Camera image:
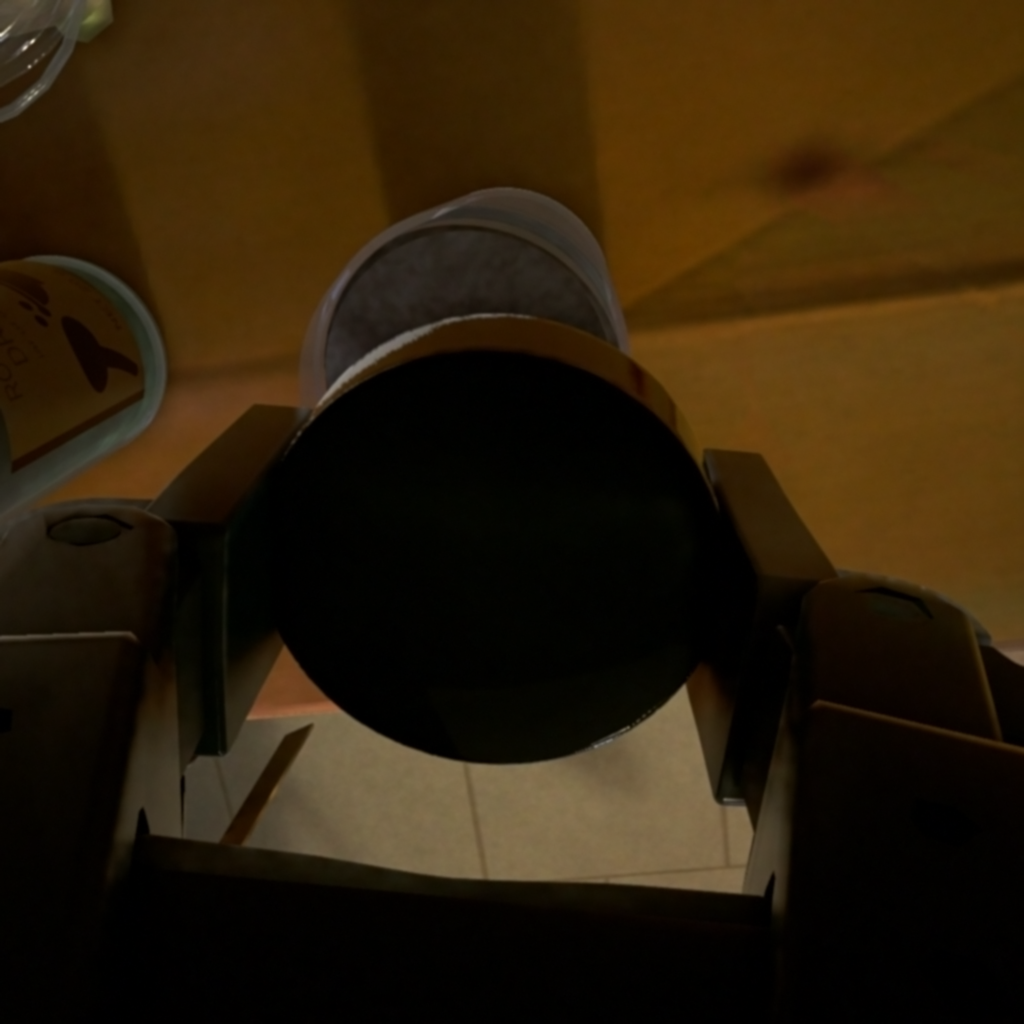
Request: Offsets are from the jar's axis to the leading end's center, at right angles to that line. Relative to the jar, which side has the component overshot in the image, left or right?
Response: Right

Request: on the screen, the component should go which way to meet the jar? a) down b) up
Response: b

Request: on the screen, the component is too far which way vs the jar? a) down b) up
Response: a

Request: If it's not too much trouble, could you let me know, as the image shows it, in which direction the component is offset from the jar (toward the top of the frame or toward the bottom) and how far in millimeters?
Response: Toward the bottom of the frame, 9 mm

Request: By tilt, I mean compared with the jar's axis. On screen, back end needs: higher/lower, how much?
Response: Higher, 6°
